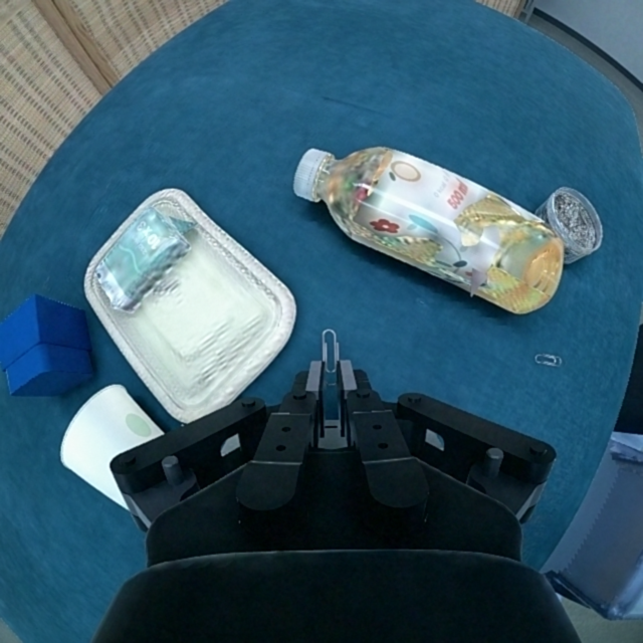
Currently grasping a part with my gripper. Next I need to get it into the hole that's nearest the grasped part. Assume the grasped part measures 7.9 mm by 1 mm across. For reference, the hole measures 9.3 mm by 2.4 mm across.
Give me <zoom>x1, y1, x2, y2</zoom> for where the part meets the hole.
<zoom>240, 300, 410, 470</zoom>
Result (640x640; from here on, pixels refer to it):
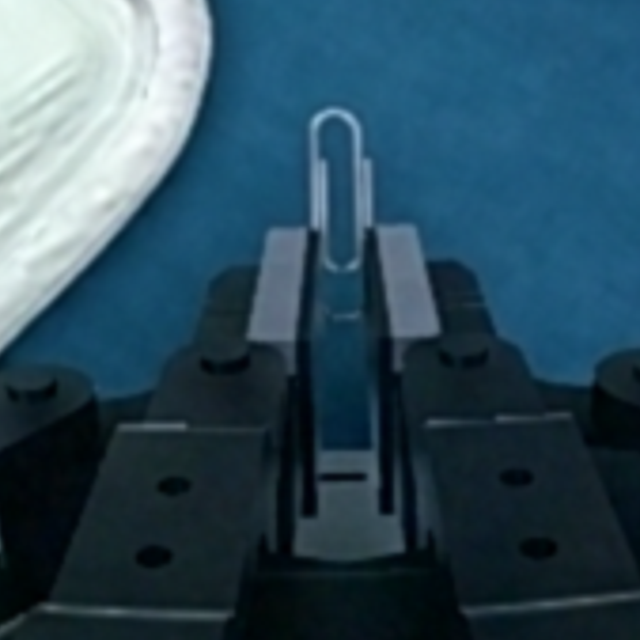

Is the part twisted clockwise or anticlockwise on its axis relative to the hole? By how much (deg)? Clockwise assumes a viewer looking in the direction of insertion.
Unclear from this view: somewhere between 3 degrees clockwise and 28 degrees anticlockwise. I'd look again from closer, or from another side.

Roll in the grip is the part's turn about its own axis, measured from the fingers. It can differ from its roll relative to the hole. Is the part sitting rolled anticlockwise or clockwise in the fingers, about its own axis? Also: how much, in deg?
Unclear from this view: probably between 19 degrees clockwise and 12 degrees anticlockwise. I'd look again from closer, or from another side.

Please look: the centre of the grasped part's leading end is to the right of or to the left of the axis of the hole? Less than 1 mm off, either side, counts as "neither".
Right

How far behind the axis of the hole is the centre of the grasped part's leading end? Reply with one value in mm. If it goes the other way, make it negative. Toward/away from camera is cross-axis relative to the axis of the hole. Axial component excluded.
-4.6

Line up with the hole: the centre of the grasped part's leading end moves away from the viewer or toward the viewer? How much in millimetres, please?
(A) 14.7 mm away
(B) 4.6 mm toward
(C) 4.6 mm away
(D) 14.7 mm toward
C

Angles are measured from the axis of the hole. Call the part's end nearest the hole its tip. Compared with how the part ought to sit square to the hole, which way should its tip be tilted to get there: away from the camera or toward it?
Away from the camera

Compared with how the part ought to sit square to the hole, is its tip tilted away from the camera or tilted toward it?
Toward it

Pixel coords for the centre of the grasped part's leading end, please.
[344, 321]

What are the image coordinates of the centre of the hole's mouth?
[335, 477]

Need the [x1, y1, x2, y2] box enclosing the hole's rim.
[303, 472, 368, 482]

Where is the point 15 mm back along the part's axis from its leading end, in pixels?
[341, 211]

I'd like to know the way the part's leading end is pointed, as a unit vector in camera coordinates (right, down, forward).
[0.03, 1.00, -0.02]

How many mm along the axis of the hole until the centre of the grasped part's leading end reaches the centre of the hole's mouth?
27.0 mm

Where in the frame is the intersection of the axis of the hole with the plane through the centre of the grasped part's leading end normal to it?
[332, 309]

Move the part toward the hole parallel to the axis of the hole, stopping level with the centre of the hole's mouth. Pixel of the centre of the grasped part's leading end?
[347, 492]

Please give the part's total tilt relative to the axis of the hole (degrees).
12 degrees
